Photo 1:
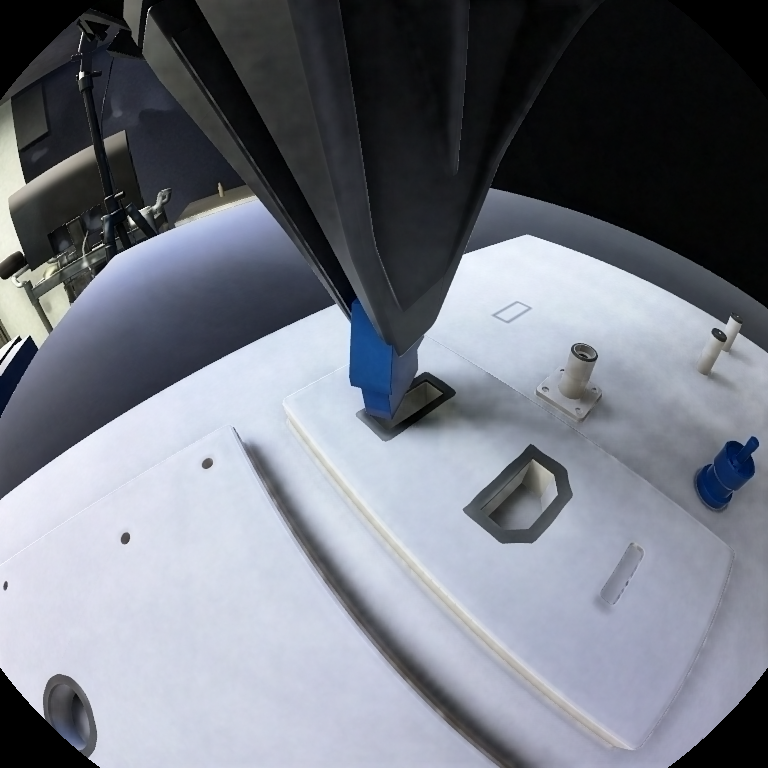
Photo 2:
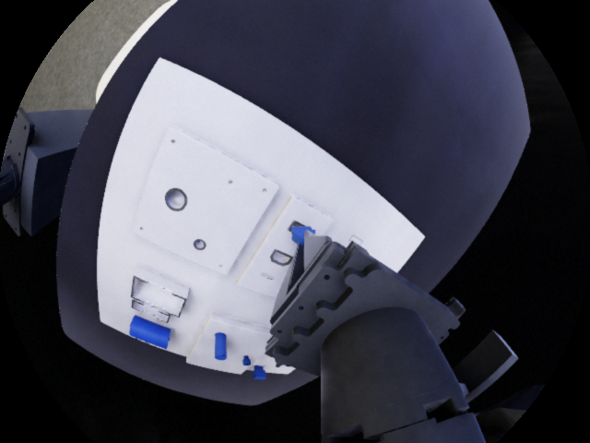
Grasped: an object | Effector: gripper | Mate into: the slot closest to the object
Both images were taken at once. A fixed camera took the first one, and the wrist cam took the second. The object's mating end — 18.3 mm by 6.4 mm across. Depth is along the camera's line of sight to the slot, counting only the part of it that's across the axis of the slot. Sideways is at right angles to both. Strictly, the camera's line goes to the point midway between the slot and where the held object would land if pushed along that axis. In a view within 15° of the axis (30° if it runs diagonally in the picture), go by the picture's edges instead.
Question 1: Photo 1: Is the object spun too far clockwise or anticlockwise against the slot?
anticlockwise

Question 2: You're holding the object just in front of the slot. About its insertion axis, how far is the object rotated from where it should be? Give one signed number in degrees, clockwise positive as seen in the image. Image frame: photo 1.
-29.2°

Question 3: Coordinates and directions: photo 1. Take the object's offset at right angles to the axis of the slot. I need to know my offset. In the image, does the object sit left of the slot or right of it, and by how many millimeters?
Left of it, 3.3 mm

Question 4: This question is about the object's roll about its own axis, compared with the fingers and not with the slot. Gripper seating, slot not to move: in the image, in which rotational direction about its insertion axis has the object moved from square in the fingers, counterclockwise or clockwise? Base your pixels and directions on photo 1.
Counterclockwise

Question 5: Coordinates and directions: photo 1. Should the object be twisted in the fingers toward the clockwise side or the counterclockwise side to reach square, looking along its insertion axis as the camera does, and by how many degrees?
the clockwise side, 27.4 degrees
